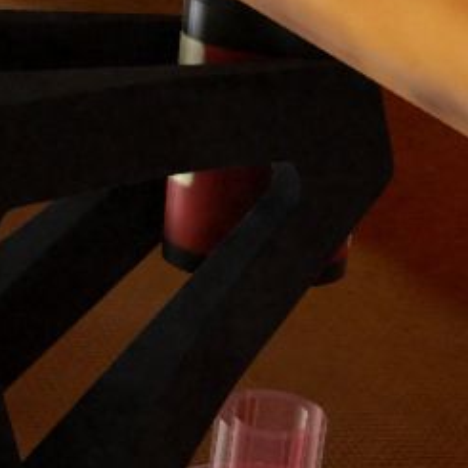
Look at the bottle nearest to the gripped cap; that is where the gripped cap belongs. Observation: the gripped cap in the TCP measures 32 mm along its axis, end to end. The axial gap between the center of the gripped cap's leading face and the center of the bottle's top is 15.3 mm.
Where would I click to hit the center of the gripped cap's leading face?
(254,262)
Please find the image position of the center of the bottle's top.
(271,414)
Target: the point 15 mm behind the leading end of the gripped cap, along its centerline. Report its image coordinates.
(267,136)
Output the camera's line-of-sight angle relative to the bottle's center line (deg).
64 degrees
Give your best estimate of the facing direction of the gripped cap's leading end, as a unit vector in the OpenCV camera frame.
[-0.12, 0.95, 0.28]
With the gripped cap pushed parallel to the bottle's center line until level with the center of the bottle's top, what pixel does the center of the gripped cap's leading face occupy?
(238,379)
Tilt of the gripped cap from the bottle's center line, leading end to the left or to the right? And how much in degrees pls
Right, 1 degree
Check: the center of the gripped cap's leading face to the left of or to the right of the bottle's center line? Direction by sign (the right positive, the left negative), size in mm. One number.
-4.3
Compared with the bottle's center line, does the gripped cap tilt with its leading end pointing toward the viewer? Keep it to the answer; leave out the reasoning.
Yes
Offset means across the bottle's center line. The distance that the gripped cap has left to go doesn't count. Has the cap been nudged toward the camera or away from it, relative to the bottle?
Away from it
